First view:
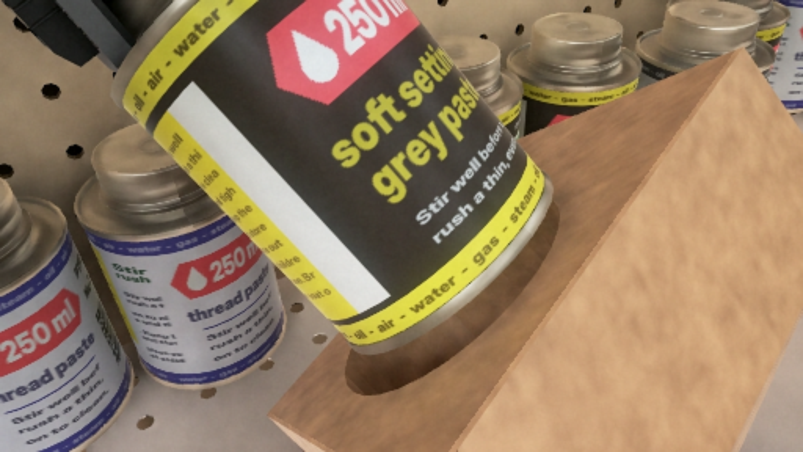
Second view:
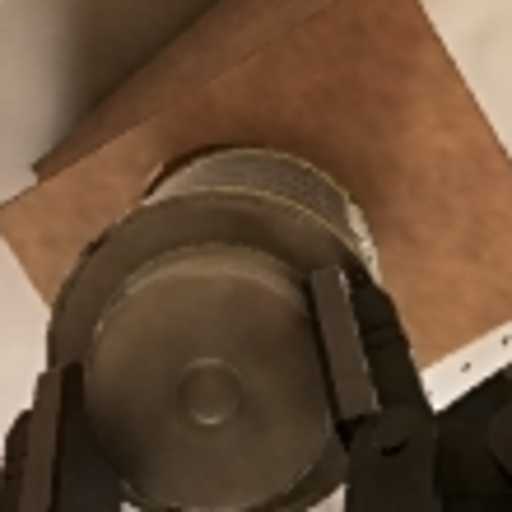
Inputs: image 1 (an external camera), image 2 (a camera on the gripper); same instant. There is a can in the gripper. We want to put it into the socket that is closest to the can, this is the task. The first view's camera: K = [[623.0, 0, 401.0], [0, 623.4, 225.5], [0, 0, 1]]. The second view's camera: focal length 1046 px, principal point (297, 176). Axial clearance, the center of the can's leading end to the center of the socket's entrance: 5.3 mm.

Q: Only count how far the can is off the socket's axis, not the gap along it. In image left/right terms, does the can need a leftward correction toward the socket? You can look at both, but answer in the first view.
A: Yes
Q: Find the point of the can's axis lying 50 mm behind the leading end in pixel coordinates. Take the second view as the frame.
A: (234, 322)
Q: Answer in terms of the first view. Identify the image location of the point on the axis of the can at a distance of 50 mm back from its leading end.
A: (314, 108)
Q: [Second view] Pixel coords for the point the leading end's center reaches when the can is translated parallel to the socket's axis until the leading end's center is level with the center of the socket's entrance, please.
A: (254, 267)
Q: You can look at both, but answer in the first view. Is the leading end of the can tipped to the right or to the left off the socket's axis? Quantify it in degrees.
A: Left, 1°
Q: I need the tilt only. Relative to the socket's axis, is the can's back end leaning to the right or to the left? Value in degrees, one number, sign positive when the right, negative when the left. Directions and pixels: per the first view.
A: 1
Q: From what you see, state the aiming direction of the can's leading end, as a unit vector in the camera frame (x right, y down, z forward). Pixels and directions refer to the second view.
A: [0.04, -0.13, 0.99]
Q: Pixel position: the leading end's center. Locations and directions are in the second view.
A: (253, 271)
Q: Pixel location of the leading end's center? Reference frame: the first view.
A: (446, 258)
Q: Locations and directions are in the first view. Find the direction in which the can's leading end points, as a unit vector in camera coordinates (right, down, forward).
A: [0.65, 0.73, 0.21]
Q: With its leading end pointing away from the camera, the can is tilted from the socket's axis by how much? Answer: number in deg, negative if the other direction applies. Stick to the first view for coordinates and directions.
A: 0
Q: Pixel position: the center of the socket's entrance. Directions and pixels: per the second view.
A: (236, 272)
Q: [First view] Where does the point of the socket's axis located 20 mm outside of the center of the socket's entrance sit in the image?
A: (394, 231)
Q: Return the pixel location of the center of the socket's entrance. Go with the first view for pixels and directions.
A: (445, 287)
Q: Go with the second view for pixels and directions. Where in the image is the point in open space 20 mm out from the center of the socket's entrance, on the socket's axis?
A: (228, 290)
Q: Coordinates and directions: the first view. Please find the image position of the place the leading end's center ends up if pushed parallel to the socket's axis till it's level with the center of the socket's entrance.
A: (459, 273)
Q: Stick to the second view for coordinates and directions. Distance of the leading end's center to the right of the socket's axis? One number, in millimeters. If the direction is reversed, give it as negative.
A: 5.0
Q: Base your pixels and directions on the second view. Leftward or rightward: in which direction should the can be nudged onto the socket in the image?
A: Leftward
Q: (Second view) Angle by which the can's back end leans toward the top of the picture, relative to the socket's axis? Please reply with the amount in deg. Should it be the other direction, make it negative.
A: 0
